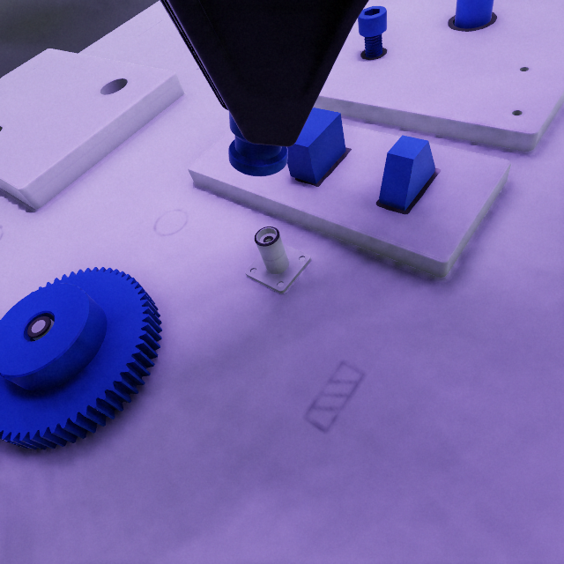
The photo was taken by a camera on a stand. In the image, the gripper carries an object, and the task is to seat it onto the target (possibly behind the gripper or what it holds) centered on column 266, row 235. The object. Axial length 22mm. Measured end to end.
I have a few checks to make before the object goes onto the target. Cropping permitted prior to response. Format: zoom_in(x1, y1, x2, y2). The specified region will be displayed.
zoom_in(180, 90, 370, 280)
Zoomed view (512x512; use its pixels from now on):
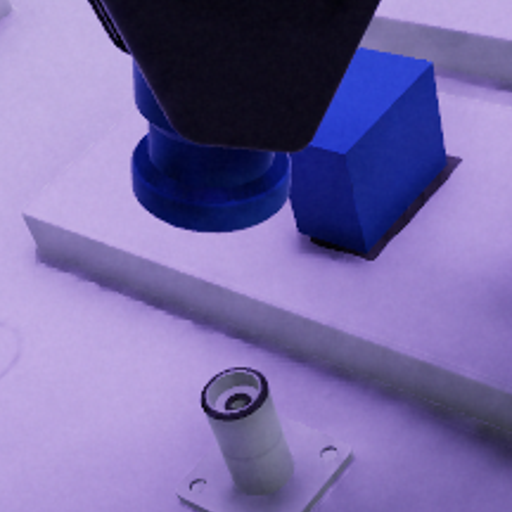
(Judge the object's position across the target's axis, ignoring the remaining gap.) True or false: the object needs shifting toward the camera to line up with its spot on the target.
False
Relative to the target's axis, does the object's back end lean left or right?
Right
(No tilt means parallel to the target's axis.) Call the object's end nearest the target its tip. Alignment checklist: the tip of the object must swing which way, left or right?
right
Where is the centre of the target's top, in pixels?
(233, 391)
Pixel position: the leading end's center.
(211, 189)
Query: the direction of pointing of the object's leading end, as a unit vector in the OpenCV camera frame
[-0.05, 0.65, 0.76]
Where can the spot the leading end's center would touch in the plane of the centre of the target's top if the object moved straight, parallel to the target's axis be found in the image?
(283, 410)
